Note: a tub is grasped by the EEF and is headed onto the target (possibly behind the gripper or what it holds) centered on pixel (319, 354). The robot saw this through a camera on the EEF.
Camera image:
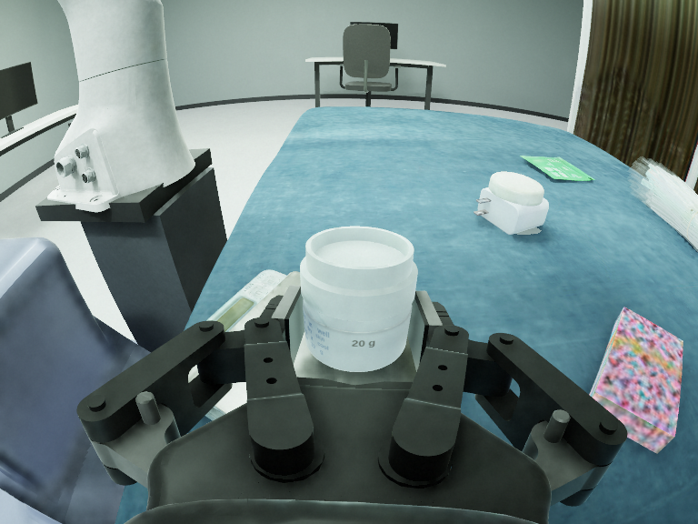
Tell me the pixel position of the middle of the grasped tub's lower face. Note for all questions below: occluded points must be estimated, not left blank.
(355, 339)
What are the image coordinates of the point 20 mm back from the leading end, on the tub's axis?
(357, 304)
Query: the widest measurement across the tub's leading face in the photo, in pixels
98
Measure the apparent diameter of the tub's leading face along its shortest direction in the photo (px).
61
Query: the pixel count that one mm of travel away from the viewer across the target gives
1.6
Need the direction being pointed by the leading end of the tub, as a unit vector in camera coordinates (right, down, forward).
[-0.03, 0.90, 0.43]
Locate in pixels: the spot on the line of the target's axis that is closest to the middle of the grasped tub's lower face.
(318, 344)
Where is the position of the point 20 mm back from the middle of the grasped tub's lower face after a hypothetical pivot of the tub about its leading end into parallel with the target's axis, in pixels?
(356, 309)
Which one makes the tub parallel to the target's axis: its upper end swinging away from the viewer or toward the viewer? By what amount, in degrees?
10° toward
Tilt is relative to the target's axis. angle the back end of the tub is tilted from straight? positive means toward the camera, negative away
-10°
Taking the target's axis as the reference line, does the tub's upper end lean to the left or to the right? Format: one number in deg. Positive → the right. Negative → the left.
1
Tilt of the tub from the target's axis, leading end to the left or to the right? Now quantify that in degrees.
1° left
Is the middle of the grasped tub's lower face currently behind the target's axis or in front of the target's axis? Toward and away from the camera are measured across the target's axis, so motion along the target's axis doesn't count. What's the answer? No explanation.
Behind
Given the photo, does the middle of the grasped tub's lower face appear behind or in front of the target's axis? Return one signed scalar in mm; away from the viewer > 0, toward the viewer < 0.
2.6
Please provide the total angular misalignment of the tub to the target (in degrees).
10
